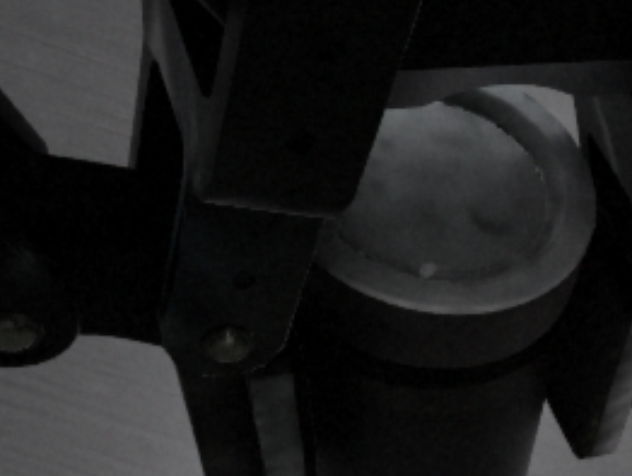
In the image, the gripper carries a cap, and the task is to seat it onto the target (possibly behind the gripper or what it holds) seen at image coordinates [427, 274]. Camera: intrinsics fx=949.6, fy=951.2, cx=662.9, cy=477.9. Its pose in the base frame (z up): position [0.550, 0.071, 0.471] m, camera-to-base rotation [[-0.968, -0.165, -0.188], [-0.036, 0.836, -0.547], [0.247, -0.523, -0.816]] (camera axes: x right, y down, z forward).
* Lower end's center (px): [430, 240]
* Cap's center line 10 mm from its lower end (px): [437, 190]
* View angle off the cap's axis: 39 degrees
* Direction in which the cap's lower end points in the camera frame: [-0.30, 0.42, 0.85]
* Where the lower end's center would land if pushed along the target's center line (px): [427, 273]
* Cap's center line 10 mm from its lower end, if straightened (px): [433, 183]
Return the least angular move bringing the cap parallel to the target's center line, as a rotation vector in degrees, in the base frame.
[6, 4, 0]
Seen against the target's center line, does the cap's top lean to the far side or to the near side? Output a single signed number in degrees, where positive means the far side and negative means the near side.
-6
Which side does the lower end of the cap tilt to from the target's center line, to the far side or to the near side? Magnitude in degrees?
Far side, 6 degrees
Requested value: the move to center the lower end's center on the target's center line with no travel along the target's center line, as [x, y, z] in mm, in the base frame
[0.1, 0.3, 0.0]
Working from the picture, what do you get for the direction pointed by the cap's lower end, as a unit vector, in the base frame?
[0.06, -0.10, -0.99]
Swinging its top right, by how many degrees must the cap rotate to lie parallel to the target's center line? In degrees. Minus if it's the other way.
-3
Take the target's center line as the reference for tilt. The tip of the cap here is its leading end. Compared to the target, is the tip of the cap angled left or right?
Left.
